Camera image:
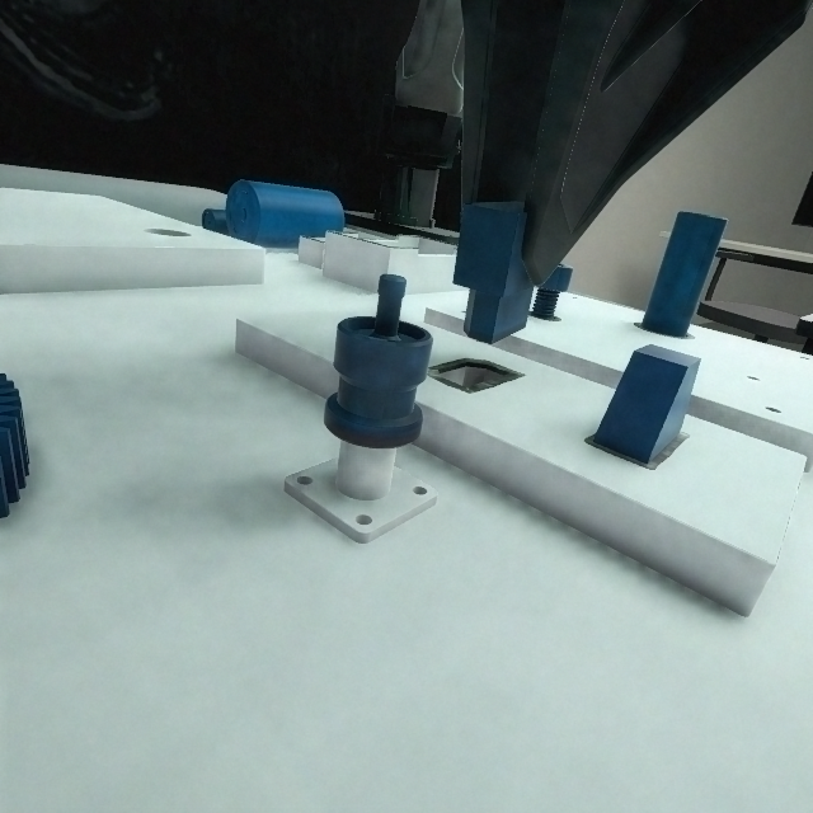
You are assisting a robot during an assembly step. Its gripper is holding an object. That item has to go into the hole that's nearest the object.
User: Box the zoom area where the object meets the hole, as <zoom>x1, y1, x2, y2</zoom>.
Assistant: <zoom>320, 120, 620, 420</zoom>
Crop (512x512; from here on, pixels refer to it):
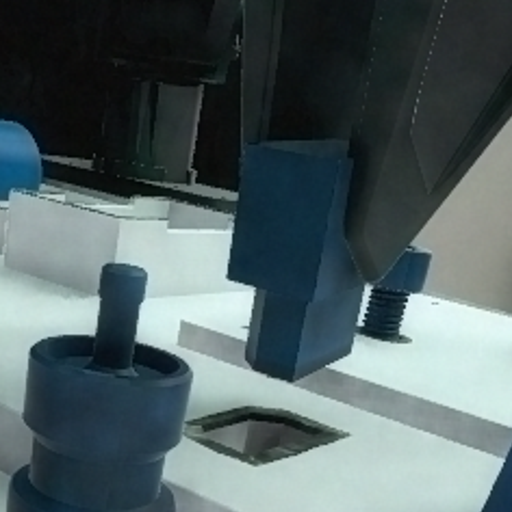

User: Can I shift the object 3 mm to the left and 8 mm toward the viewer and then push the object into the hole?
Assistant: Not yet. Swing the object's rear end 5 degrees away from the viewer, pivoting on its leading end. Then make that move, and push it straight in.
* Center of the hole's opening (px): [257, 430]
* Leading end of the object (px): [293, 358]
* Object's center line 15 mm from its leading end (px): [314, 246]
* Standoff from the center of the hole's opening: 9 mm
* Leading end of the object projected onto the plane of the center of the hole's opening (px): [280, 418]
